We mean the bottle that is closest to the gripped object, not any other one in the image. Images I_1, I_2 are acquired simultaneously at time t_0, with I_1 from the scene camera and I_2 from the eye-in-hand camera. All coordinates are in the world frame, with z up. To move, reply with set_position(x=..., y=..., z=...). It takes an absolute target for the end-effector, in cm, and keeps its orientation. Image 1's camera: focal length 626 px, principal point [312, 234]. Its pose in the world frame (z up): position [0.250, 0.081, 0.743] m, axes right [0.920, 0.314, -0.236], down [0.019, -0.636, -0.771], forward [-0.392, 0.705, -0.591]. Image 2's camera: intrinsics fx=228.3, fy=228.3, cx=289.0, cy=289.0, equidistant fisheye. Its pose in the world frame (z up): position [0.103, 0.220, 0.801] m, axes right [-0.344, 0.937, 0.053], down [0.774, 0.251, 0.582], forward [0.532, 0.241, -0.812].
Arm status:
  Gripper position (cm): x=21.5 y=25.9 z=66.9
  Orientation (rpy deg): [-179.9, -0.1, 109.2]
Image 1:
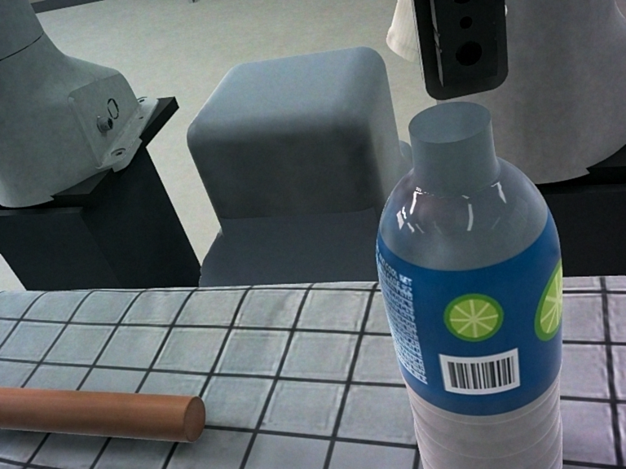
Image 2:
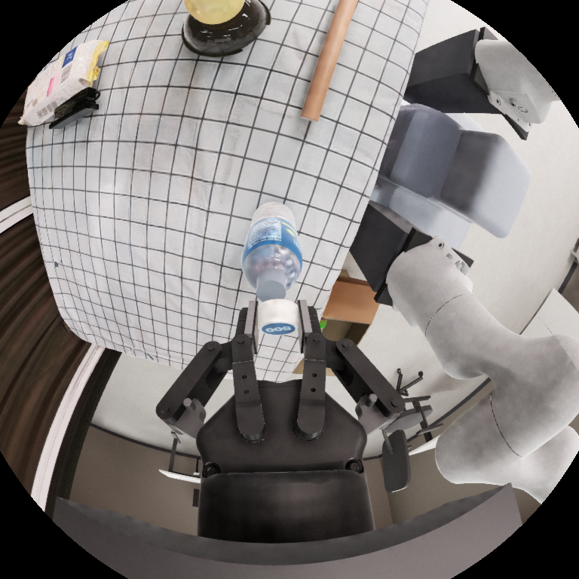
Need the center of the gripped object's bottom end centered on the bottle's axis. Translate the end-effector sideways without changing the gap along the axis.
set_position(x=21.7, y=25.4, z=66.9)
